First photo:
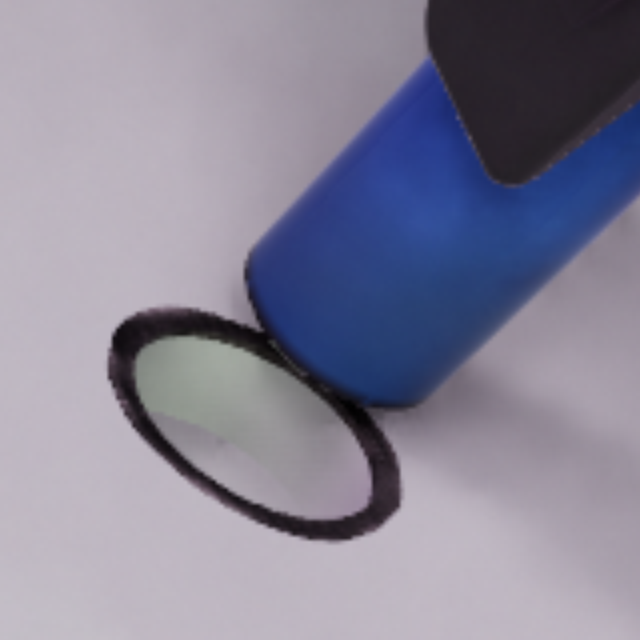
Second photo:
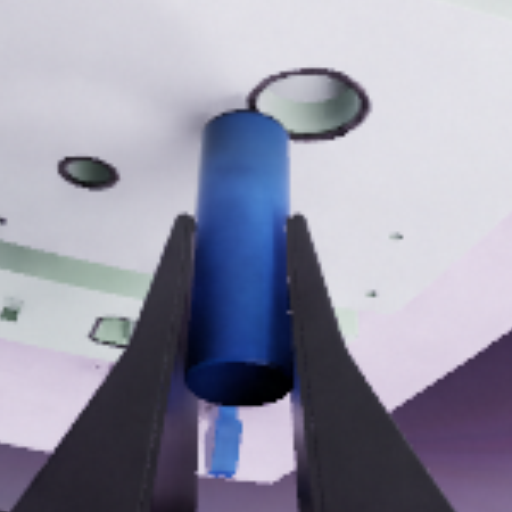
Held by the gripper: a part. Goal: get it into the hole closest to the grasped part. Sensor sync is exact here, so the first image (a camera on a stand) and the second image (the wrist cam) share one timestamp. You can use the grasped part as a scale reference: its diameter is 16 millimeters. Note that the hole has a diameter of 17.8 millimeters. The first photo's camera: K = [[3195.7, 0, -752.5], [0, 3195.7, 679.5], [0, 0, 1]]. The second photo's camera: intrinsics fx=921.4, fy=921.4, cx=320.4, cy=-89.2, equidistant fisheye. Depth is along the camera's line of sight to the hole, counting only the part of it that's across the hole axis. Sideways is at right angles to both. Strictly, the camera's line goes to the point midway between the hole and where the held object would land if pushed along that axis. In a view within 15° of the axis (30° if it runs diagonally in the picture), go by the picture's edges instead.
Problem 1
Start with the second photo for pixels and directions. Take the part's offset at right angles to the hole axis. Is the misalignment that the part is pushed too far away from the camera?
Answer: Yes
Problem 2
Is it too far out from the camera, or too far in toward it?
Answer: Too far out from the camera, 7 mm.
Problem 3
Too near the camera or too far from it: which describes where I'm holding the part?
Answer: Too far from it.
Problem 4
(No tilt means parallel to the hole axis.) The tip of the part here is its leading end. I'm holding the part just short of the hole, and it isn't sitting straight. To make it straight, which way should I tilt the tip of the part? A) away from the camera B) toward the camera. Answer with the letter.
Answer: B
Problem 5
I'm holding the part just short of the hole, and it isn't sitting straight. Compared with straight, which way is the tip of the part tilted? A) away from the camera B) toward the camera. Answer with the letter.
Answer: A
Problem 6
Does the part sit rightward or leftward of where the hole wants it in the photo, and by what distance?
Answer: Leftward, 11 mm
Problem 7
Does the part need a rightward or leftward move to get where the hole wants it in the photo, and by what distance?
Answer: Rightward, 11 mm
